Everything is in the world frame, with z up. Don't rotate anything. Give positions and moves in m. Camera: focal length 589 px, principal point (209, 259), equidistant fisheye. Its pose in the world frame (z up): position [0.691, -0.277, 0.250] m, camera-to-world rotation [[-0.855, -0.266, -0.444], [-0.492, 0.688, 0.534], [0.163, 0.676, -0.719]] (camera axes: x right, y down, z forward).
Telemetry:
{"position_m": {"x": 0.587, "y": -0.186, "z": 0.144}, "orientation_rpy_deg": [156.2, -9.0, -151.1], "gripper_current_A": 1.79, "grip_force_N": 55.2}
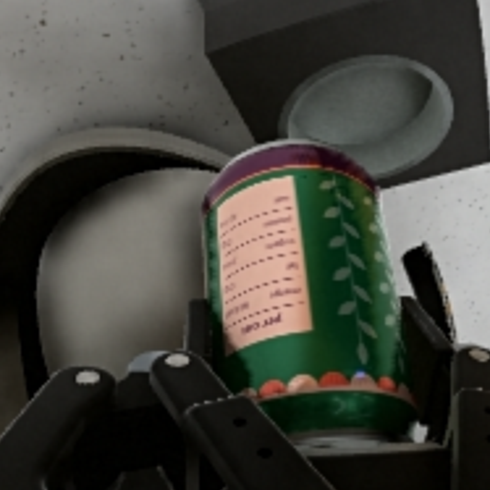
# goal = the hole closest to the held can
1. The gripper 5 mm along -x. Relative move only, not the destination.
{"x": -0.005, "y": 0.000, "z": 0.000}
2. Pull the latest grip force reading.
55.2 N
